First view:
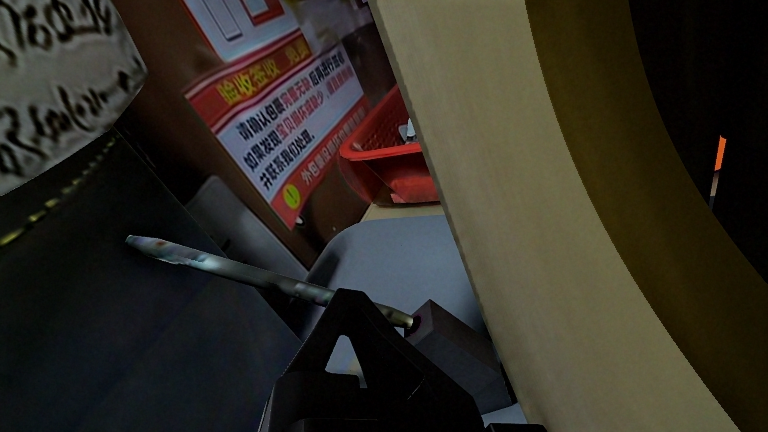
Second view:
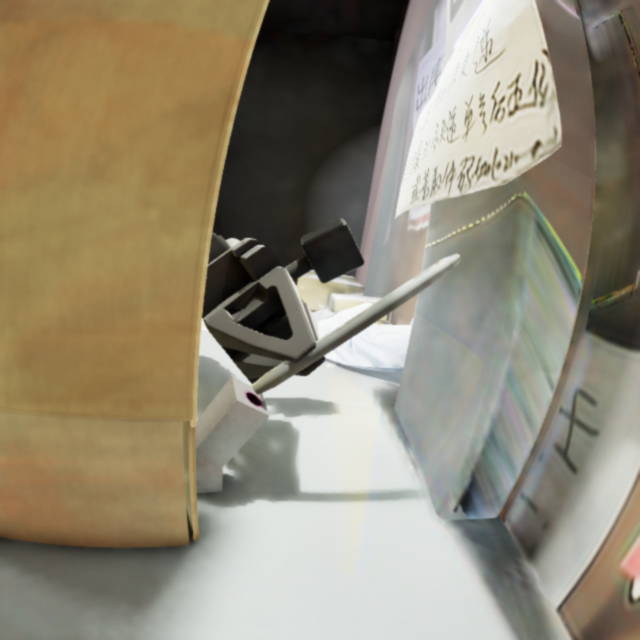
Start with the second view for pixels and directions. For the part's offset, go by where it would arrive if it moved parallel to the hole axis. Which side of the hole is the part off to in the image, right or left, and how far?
Left, 2.7 mm
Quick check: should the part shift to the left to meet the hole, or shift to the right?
It should shift to the right.
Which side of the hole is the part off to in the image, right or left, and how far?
Left, 2.7 mm
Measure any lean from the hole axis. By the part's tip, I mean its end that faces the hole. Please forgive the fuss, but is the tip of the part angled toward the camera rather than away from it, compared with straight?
Yes
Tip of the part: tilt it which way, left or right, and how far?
16.9° to the right
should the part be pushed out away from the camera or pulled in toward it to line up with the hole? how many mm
pulled in toward the camera, 1.4 mm
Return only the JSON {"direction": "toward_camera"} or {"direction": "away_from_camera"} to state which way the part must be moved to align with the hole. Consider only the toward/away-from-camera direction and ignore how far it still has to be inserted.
{"direction": "toward_camera"}
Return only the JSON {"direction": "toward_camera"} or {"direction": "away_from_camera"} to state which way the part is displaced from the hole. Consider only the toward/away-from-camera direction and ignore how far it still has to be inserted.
{"direction": "away_from_camera"}
